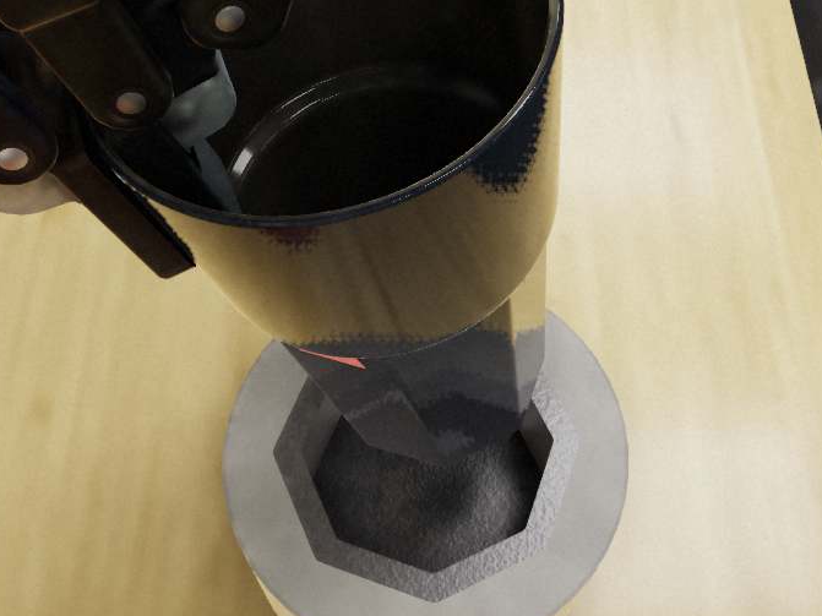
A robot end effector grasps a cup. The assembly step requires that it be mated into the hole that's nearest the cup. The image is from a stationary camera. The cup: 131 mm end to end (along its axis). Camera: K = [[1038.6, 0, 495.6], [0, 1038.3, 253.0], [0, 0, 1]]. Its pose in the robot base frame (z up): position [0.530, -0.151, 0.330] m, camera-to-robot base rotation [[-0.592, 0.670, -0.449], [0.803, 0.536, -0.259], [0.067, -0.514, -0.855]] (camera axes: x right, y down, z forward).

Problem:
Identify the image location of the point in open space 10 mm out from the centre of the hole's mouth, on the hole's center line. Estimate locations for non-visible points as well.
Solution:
[429, 430]

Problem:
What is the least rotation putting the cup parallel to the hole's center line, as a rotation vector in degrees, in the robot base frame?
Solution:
[-8, -6, 0]

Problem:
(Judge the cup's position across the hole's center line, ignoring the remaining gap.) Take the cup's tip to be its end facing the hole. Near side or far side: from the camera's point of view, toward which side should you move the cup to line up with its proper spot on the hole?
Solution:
Near side

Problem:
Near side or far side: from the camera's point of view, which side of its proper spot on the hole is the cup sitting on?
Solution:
Far side

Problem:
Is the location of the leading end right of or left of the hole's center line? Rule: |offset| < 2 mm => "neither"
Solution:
Right

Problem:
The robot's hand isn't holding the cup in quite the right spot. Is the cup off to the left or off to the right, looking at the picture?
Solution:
It's off to the right.

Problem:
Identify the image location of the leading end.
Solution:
[441, 368]

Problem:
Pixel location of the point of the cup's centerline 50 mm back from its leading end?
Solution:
[407, 273]

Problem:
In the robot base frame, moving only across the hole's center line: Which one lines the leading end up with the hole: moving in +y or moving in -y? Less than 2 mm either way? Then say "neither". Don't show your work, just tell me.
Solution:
+y

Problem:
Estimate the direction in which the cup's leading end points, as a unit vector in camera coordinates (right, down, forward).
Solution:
[0.11, 0.51, 0.85]

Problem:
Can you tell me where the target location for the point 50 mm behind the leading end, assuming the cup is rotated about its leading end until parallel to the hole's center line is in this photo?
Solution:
[446, 273]

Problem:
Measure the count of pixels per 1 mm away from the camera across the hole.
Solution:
3.7

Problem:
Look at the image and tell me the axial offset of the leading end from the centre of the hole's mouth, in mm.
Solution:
5 mm

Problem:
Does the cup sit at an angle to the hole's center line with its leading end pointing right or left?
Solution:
Right

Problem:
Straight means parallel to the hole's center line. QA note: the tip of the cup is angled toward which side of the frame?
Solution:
Right

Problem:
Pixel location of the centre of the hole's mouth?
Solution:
[428, 445]

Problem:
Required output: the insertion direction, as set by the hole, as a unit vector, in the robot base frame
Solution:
[0.00, 0.00, -1.00]

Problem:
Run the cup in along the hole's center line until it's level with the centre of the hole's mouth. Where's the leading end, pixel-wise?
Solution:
[440, 376]

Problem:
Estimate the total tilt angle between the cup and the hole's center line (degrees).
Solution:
10°
